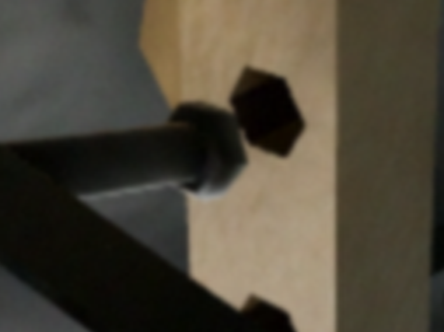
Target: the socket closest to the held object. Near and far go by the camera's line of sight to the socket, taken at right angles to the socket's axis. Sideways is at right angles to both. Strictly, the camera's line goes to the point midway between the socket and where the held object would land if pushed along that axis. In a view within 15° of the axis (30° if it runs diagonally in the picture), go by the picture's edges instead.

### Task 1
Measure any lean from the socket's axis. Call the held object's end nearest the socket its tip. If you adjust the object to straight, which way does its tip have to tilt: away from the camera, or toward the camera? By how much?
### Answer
Toward the camera, 7 degrees
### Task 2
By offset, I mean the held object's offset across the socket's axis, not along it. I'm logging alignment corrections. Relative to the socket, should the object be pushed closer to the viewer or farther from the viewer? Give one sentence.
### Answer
It should be pushed farther from the viewer.
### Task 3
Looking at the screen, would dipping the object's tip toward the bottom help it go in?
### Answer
No
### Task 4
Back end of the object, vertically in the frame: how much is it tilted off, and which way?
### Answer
13°, up
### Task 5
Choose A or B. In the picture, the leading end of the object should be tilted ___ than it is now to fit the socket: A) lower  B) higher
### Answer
B
